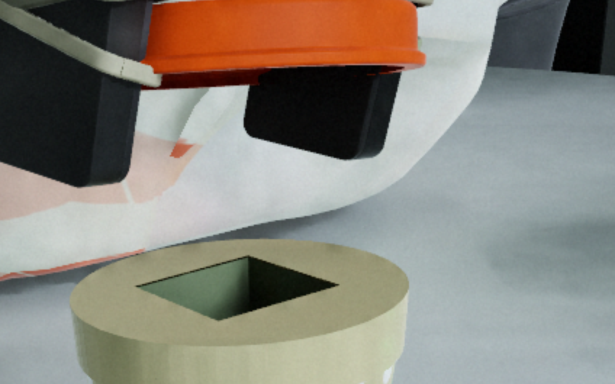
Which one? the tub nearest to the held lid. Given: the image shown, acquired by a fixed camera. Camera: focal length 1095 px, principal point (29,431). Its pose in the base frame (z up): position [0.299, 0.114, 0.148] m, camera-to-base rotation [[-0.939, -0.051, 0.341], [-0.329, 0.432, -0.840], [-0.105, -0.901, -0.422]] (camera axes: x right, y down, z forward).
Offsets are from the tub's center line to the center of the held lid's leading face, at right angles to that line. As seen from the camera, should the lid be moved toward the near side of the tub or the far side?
near
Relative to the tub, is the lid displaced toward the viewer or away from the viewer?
Away from the viewer
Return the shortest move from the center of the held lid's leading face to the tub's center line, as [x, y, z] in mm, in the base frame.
[-1.9, 2.7, 0.0]
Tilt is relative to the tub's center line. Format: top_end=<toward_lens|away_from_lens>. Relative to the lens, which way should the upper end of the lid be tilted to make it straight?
top_end=toward_lens
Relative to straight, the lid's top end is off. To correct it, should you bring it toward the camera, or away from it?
toward
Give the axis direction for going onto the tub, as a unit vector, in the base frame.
[0.00, 0.00, -1.00]
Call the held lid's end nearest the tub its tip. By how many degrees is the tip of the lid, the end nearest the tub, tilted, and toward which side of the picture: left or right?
2° to the left
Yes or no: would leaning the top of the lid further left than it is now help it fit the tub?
yes
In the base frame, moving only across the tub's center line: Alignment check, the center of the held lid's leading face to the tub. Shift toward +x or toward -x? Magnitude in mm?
1.9 mm -x
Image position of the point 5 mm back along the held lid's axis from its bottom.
(217,40)
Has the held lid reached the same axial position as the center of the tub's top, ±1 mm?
no
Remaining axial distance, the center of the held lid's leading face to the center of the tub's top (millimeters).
27.6 mm
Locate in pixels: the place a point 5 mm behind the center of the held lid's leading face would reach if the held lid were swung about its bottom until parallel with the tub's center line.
(216,40)
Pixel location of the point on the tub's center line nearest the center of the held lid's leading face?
(228,82)
